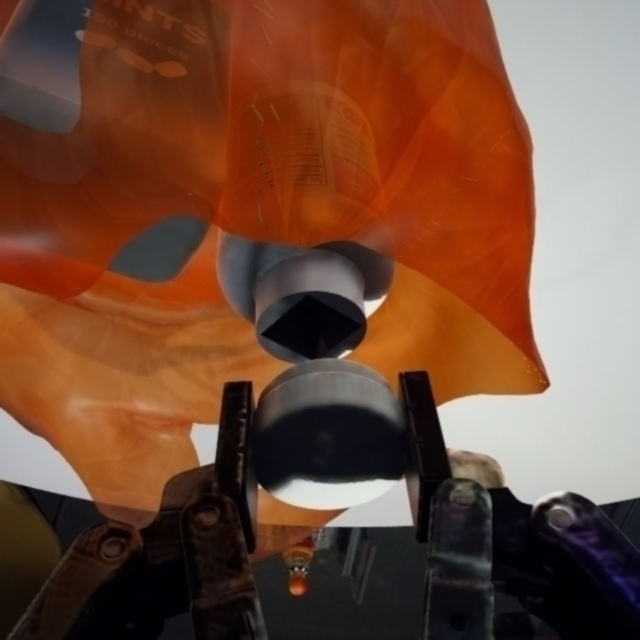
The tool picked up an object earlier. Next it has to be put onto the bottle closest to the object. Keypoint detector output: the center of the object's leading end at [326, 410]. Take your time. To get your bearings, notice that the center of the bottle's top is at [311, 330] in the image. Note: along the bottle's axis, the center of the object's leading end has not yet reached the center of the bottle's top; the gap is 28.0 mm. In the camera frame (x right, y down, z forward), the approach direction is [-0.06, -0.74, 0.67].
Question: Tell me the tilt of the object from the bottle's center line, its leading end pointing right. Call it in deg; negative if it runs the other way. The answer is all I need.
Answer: 0
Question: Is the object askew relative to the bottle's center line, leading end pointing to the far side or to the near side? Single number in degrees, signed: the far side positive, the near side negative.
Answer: 9
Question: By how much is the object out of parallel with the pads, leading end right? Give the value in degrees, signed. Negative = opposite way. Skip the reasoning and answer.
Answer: 0
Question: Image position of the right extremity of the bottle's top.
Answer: [367, 325]
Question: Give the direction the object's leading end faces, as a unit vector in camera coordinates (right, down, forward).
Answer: [-0.05, -0.62, 0.78]
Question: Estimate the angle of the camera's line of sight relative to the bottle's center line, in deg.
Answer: 49 degrees
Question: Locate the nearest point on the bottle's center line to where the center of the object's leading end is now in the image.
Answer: [317, 410]
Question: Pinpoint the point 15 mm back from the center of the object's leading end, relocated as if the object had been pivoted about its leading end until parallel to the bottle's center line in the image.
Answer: [330, 460]
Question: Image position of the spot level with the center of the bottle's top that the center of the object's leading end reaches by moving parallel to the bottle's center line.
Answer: [319, 330]
